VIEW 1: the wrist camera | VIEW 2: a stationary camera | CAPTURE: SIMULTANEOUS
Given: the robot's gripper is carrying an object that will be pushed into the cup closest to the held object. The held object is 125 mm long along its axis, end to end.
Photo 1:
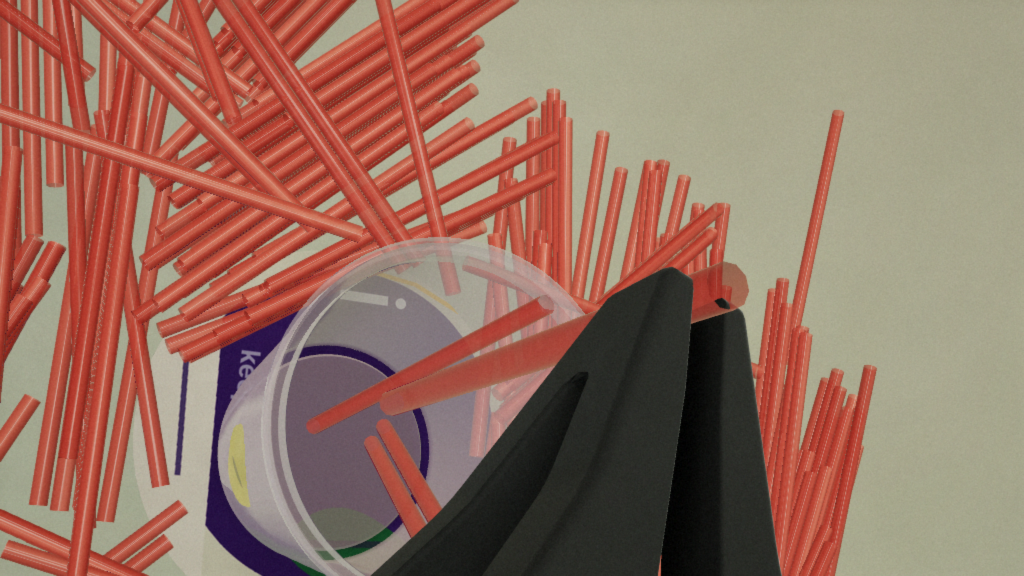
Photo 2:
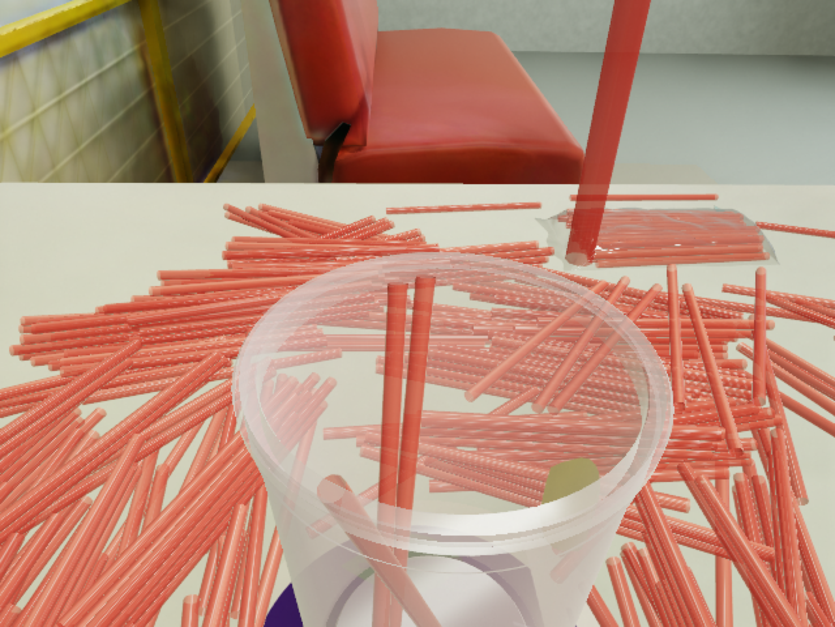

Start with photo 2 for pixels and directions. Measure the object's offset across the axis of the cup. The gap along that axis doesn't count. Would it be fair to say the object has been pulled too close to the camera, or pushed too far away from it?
pushed
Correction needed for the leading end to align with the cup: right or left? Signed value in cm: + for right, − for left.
-2.4
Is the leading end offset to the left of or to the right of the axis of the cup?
right
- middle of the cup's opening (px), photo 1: (457, 423)
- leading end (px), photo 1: (391, 403)
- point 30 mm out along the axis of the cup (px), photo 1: (506, 412)
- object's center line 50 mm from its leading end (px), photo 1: (477, 373)
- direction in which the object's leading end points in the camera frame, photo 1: [-0.40, 0.20, 0.90]
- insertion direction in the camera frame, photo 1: [-0.40, 0.19, 0.90]
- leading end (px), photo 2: (578, 259)
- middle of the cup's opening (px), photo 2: (450, 354)
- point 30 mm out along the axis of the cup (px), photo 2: (459, 231)
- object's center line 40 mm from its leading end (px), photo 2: (623, 44)
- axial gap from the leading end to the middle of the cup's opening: 2.4 cm
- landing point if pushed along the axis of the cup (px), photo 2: (560, 353)
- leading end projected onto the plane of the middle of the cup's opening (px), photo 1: (361, 412)
